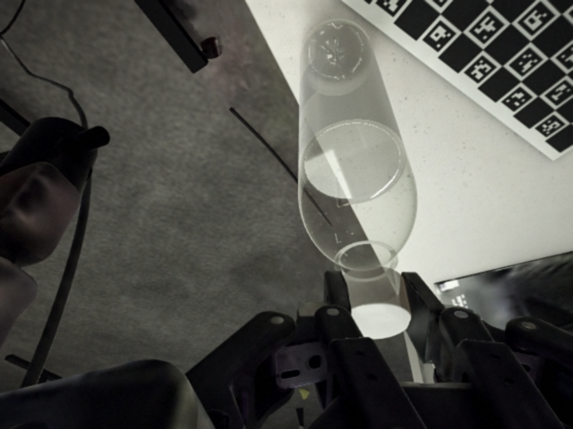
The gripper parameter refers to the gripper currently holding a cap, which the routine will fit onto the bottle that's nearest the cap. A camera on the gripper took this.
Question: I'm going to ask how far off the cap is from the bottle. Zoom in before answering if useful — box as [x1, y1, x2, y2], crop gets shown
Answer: [250, 150, 460, 360]
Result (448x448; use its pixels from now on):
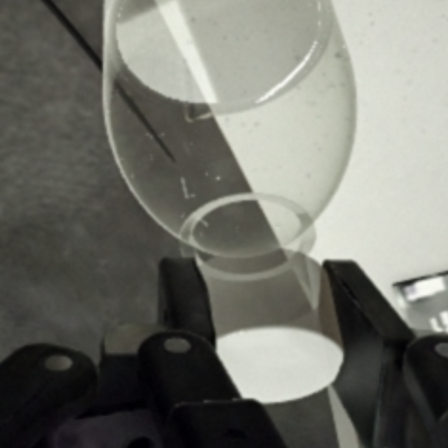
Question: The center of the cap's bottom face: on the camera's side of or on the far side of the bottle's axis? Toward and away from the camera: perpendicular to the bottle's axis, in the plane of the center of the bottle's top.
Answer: Camera's side
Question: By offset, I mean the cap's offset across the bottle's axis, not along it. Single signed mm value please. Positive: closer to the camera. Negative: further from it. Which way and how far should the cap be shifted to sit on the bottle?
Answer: -19.6
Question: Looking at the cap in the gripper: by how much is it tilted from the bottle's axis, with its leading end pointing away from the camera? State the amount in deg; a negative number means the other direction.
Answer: -0.7
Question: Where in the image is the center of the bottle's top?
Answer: (247, 243)
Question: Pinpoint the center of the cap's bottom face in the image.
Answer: (255, 290)
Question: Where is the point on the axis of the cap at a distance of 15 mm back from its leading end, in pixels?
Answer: (264, 355)
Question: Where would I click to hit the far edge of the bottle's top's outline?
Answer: (253, 282)
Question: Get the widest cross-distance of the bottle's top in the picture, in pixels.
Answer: 137 px
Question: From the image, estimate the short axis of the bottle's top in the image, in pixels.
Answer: 82 px
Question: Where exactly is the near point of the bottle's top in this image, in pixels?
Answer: (241, 200)
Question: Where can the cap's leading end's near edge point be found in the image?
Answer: (249, 247)
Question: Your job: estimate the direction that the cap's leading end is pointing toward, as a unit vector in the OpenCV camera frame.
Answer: [0.03, -0.71, 0.70]
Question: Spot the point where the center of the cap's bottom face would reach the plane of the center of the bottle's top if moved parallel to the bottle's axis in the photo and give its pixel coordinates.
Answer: (241, 191)
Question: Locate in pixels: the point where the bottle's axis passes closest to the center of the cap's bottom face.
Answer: (261, 340)
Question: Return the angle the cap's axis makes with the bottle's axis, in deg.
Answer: 0.7 deg
